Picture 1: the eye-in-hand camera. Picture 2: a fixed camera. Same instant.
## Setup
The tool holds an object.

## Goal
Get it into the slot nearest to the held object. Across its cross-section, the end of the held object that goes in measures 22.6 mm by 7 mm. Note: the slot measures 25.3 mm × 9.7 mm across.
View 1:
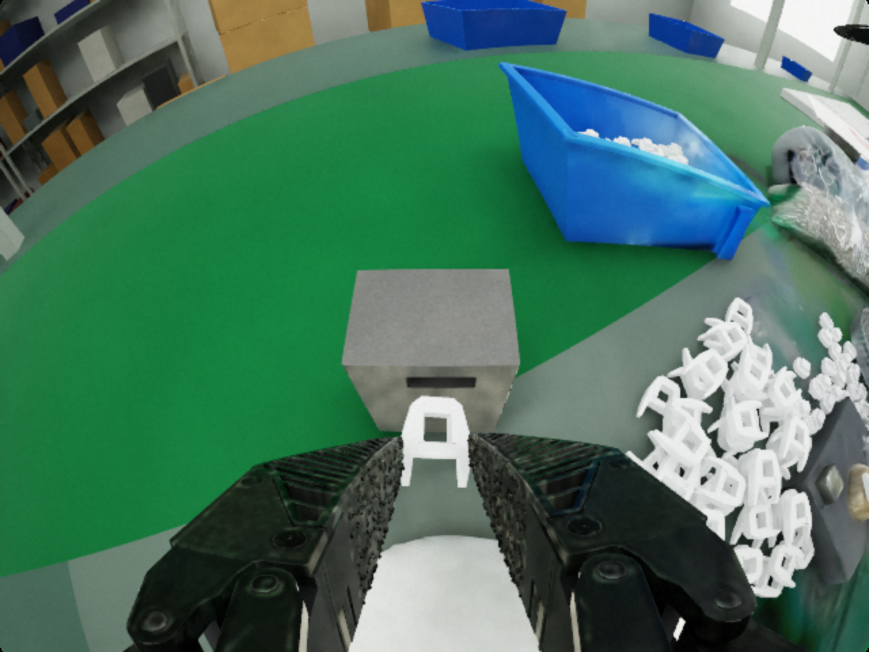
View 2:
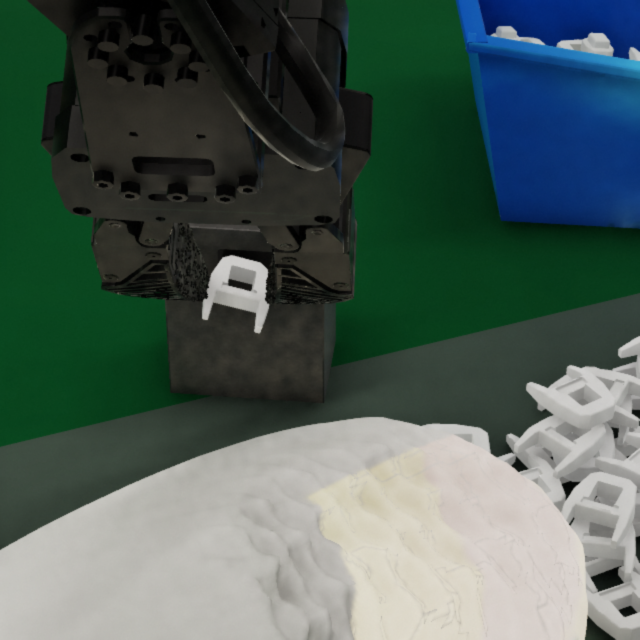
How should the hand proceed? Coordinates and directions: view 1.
Swing the object's back end 7° toward the camera, pivoting on its leading end. Roll it 15° counterclockwise, as seen from its back end. Shift the object 2 mm right and 4 mm away from the camera. Then slide it straight in.
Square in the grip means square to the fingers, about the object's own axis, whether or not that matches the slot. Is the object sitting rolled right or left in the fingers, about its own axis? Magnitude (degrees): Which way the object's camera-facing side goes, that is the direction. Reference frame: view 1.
right, 14°
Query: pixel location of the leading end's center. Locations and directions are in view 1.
[436, 399]
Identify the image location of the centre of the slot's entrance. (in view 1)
[441, 382]
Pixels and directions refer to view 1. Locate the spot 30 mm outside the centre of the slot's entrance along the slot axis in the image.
[439, 464]
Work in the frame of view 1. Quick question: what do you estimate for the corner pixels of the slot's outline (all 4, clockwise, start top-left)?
[404, 376], [477, 376], [475, 387], [407, 387]
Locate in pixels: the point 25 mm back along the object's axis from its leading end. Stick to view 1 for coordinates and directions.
[435, 472]
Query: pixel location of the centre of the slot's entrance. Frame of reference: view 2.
[252, 261]
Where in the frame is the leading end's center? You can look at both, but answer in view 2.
[244, 264]
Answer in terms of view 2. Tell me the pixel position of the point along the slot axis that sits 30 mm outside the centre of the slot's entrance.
[239, 308]
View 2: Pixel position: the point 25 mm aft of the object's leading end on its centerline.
[234, 310]
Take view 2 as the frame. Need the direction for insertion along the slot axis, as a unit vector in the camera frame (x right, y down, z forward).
[0.11, -0.57, 0.81]
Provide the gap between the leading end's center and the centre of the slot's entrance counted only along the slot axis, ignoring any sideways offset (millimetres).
8 mm
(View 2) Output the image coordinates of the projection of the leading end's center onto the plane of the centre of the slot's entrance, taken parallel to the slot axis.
[247, 252]
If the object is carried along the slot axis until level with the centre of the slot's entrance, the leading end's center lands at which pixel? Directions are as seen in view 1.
[436, 378]
